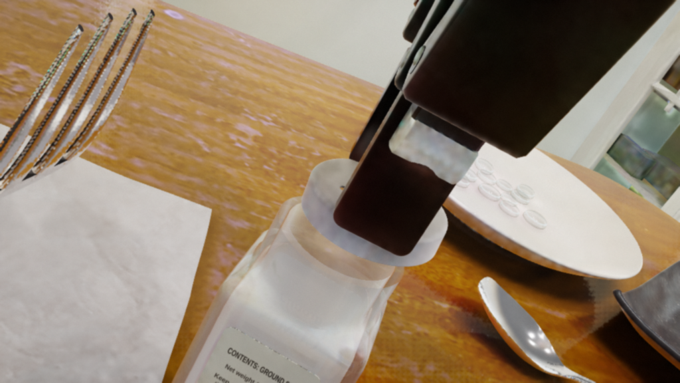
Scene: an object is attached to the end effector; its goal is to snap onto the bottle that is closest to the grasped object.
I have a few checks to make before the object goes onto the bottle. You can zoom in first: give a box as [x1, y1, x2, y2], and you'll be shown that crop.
[210, 90, 490, 370]
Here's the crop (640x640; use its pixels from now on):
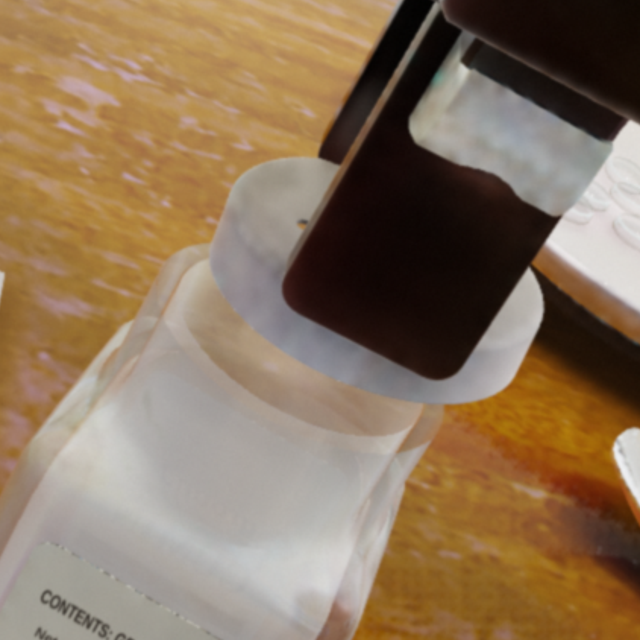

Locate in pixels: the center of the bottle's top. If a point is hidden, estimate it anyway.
(303, 341)

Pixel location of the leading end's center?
(365, 301)

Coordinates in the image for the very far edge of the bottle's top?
(340, 281)

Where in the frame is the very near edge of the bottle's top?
(258, 414)

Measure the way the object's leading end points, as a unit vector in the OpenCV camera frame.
[-0.33, 0.83, 0.44]

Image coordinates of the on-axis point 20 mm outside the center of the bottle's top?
(382, 205)

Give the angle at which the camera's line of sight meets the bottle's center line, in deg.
61

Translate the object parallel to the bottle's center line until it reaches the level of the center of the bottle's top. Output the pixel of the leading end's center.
(354, 319)

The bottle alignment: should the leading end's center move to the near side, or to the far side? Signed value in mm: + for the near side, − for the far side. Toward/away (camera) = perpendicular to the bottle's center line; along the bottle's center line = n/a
11.6

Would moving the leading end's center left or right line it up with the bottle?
Left

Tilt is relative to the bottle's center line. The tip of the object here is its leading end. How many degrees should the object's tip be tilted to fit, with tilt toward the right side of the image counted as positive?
-7°

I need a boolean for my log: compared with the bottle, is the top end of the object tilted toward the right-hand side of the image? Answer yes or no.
no

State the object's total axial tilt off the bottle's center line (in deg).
7
